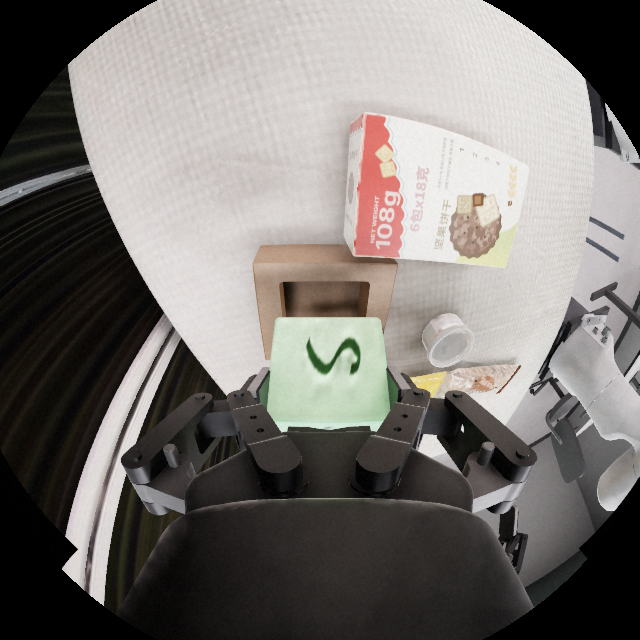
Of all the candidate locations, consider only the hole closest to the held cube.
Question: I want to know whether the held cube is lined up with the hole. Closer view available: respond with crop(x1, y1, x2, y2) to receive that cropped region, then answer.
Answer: crop(190, 250, 460, 520)
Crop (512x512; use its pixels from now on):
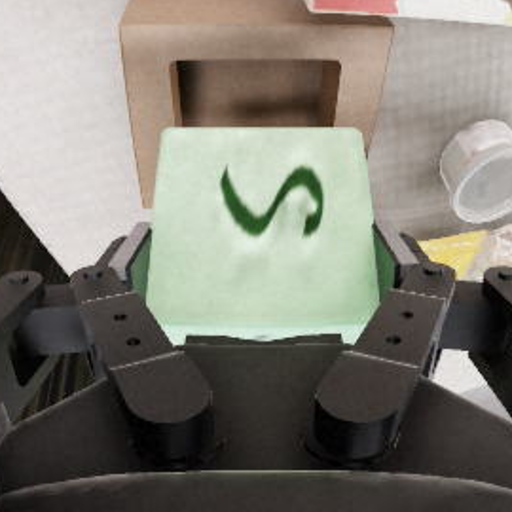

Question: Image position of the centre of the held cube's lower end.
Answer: (262, 173)

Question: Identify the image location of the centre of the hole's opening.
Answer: (255, 128)

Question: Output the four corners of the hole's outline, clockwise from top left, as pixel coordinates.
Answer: (169, 60), (345, 59), (324, 184), (178, 187)

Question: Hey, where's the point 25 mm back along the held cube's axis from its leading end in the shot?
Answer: (263, 229)

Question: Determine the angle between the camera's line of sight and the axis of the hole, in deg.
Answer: 36

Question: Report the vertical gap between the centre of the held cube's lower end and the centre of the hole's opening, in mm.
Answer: 26.7

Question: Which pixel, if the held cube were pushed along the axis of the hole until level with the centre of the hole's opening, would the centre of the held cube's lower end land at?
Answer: (257, 134)

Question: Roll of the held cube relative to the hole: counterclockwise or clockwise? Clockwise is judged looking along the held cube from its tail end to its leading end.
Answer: counterclockwise

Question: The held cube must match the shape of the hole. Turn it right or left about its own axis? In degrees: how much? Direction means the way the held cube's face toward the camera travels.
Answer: 3° right

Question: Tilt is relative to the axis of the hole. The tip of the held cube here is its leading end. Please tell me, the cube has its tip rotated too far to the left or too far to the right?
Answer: Too far to the right.

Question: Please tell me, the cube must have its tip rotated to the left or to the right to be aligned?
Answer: To the left.

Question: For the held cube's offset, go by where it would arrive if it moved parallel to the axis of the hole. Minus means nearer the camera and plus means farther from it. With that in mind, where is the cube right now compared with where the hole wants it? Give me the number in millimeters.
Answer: +3.2 mm

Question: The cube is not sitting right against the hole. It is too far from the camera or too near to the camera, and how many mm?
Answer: Too far from the camera, by 3.2 mm.

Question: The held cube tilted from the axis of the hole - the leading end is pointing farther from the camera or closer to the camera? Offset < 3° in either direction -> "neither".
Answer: closer

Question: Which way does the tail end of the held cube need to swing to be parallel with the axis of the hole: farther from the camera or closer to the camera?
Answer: closer

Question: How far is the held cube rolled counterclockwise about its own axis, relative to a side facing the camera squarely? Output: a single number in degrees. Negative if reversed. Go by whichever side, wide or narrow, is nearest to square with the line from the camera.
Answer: -1

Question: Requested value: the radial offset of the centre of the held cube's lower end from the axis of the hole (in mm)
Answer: 3.2
